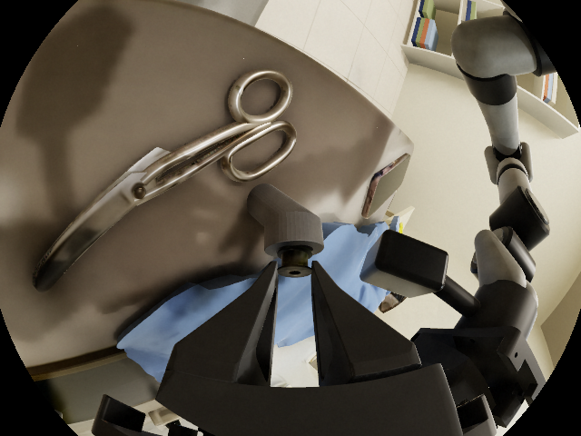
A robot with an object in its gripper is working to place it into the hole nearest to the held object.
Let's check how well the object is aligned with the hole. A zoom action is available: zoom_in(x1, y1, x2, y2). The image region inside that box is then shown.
zoom_in(240, 210, 340, 310)
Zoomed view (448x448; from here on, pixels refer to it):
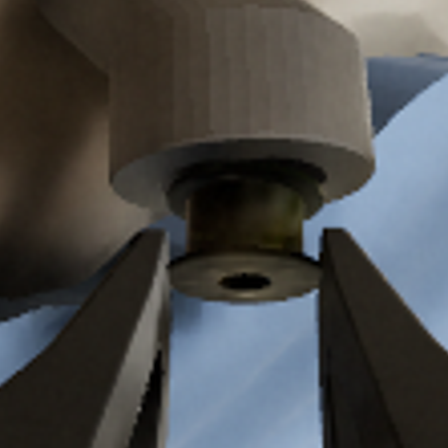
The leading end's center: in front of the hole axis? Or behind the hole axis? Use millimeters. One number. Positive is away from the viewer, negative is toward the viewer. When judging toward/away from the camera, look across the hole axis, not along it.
-3
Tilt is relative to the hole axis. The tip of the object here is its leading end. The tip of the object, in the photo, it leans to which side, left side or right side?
right
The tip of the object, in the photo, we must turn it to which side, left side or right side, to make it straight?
left
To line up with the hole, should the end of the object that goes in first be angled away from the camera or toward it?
toward
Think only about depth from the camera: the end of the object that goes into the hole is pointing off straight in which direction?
Away from the camera
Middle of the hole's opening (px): (243, 183)
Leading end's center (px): (245, 196)
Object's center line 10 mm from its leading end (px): (245, 269)
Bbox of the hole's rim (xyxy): [159, 156, 325, 206]
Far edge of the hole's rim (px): (244, 206)
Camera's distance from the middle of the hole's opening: 12.5 cm
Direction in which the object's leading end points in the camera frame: [0.01, -0.84, 0.55]
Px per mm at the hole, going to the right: 7.5
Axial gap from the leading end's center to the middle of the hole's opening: 3 mm
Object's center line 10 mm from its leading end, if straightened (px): (249, 271)
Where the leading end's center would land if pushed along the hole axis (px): (244, 177)
